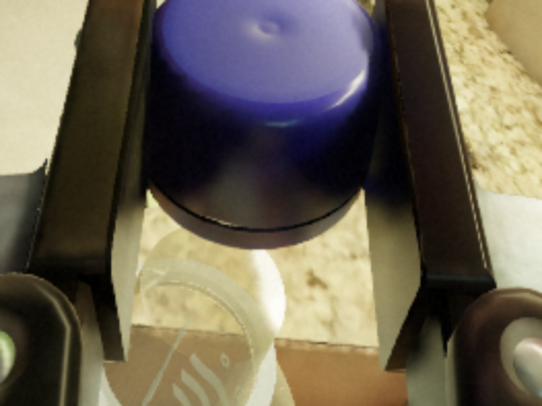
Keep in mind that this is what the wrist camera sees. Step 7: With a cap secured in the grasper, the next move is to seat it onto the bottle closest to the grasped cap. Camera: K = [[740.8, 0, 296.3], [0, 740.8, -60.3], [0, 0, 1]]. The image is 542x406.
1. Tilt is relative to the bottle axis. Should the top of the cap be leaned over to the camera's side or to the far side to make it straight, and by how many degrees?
To the far side, 5 degrees.
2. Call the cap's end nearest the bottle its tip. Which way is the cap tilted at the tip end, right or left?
Right
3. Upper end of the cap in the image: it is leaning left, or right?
left
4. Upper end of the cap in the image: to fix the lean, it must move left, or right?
right
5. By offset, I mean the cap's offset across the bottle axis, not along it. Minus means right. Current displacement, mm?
3 mm
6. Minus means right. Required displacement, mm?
-3 mm
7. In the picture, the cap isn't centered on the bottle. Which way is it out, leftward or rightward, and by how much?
Leftward, 3 mm
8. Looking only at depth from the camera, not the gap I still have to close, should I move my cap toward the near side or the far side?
Toward the far side.
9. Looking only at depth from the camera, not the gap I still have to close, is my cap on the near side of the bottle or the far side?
It's on the near side.
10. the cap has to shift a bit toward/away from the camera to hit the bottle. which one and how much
away, 1 mm
